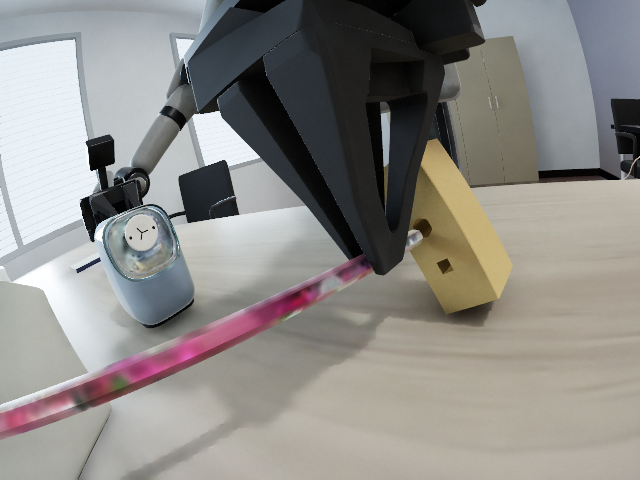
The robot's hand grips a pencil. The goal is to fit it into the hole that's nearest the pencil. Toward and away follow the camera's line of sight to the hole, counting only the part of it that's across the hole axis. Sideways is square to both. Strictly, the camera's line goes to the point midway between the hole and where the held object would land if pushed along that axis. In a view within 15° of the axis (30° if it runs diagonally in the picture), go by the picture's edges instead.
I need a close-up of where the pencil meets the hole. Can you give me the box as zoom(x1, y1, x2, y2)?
zoom(370, 180, 470, 280)
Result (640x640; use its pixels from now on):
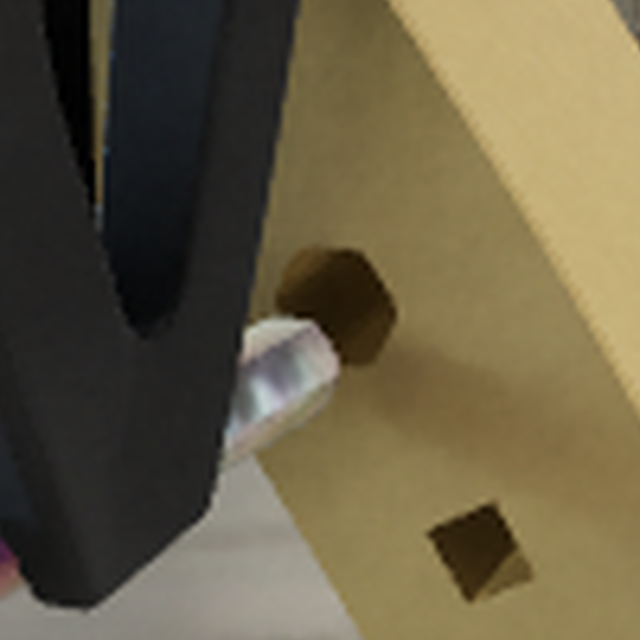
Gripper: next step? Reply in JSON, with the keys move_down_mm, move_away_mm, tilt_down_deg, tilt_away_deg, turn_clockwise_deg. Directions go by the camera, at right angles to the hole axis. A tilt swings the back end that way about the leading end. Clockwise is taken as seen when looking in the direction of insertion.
{"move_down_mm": -1.5, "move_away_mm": -3.5, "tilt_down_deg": 6, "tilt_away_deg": 4, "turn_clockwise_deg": 0}
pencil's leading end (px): [298, 364]
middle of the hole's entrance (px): [334, 307]
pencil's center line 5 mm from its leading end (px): [264, 383]
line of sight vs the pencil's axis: 33°
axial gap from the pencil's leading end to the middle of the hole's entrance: 3 mm
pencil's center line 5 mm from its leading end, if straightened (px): [265, 391]
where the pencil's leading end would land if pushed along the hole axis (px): [317, 349]
